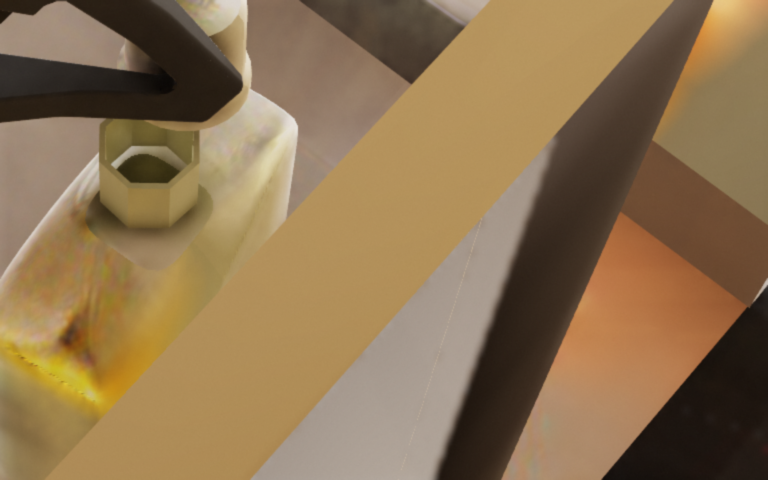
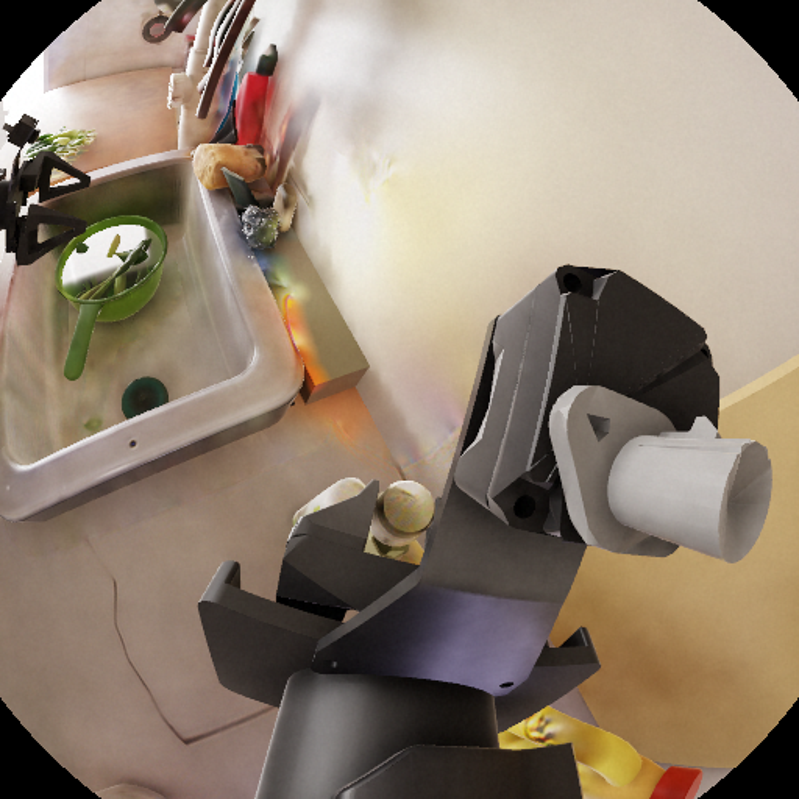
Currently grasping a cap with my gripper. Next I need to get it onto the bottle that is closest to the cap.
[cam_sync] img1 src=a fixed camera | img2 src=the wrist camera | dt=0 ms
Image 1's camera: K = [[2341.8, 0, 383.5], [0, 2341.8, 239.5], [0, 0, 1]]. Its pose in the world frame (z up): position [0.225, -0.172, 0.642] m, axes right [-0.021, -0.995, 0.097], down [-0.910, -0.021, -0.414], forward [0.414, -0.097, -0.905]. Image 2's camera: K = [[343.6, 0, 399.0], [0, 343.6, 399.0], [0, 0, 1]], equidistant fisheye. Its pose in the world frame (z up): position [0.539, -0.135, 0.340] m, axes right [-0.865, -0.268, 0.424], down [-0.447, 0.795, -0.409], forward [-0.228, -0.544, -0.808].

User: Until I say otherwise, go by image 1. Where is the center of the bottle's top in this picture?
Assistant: (149, 143)
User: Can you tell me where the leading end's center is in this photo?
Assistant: (183, 79)
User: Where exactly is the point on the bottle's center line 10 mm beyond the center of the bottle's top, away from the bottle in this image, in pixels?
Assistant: (149, 123)
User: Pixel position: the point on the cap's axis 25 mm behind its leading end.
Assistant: (187, 3)
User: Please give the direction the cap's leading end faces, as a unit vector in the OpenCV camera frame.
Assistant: [-0.10, 0.60, 0.80]
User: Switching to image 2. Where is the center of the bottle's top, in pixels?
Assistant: (392, 538)
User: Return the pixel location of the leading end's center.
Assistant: (395, 518)
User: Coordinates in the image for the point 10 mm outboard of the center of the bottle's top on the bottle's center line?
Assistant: (400, 537)
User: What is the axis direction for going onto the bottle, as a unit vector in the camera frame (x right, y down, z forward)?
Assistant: [-0.42, 0.41, 0.81]
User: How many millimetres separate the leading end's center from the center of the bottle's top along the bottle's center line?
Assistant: 16.5 mm
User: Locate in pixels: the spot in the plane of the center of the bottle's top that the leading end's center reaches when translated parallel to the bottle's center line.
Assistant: (383, 521)
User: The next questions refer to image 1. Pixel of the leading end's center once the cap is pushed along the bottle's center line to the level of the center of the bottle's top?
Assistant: (182, 113)
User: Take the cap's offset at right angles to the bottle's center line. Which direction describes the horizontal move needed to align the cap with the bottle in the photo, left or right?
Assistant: Left
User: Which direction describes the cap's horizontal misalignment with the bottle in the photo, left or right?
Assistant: Right
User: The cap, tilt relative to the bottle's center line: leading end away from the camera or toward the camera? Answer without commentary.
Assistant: Toward
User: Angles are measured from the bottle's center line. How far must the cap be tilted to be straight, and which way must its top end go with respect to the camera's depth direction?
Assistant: 12 degrees, top end toward the camera
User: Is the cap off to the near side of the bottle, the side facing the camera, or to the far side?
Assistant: far
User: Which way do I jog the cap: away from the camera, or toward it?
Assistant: toward
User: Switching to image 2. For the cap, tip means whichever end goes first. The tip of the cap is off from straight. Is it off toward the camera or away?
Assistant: away
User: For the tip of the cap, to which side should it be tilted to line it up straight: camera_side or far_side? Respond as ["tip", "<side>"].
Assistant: ["tip", "camera_side"]
